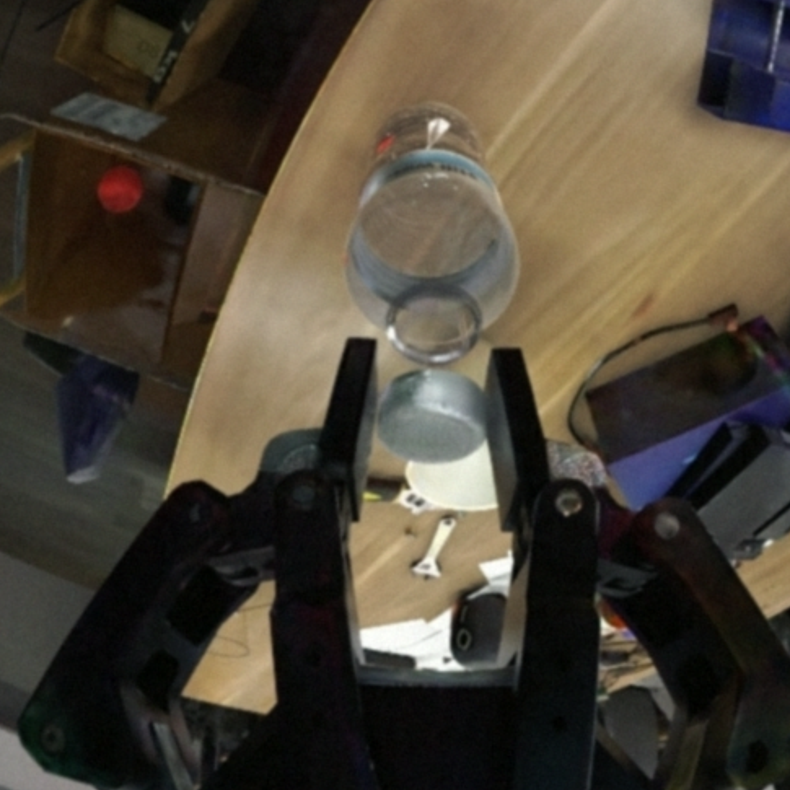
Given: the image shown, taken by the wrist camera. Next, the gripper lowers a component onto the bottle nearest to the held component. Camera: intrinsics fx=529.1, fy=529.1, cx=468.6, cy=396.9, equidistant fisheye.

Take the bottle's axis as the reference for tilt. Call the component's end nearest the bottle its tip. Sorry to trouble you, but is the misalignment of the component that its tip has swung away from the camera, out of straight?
No
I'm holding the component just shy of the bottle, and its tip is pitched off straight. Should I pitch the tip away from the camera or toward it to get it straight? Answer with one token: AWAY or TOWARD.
AWAY
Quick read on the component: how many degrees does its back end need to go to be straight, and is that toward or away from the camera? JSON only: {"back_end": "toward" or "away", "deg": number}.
{"back_end": "toward", "deg": 11}
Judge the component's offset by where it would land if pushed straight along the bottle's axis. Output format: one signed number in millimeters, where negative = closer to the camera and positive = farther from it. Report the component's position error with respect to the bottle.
-4.1
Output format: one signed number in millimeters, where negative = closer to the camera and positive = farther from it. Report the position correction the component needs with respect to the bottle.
4.1
